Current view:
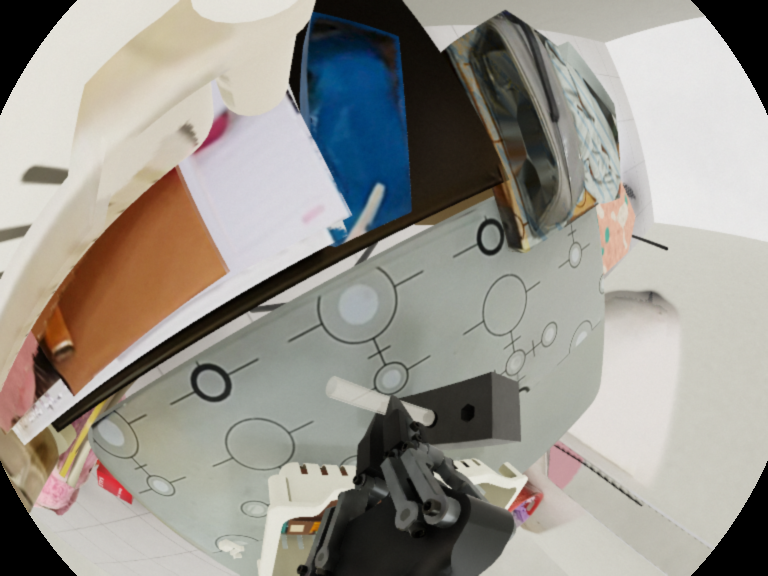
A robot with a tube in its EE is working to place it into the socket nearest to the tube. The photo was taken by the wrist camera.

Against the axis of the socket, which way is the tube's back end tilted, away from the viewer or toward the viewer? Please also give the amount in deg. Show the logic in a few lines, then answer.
If it were straight, the tube would be seen about 49° from end-on
It's seen about 40° from end-on
Its back end leans 49 - 40 = 9° toward the viewer, so its leading end points away from the viewer
Answer: toward, 9°

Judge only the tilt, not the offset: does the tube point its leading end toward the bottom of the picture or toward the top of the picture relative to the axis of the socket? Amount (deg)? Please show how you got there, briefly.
Leading end at [427, 418]
50 mm back along its center line: [379, 403]
If it were straight, that would be at [372, 404]
The difference has a component of 2.5 px toward the top of the picture
At about 1.48 px/mm, that's 2.5 / 1.48 = 1.7 mm
Its back end leans asin(1.7 / 50) = 2° that way, so its leading end points toward the bottom of the picture
Answer: down, 2°
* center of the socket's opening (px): [431, 419]
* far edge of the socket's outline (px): [425, 418]
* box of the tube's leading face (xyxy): [421, 409, 434, 426]
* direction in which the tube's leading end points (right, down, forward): [0.72, 0.48, 0.51]
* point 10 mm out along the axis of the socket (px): [421, 417]
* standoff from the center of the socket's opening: 2.0 mm
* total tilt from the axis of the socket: 9°
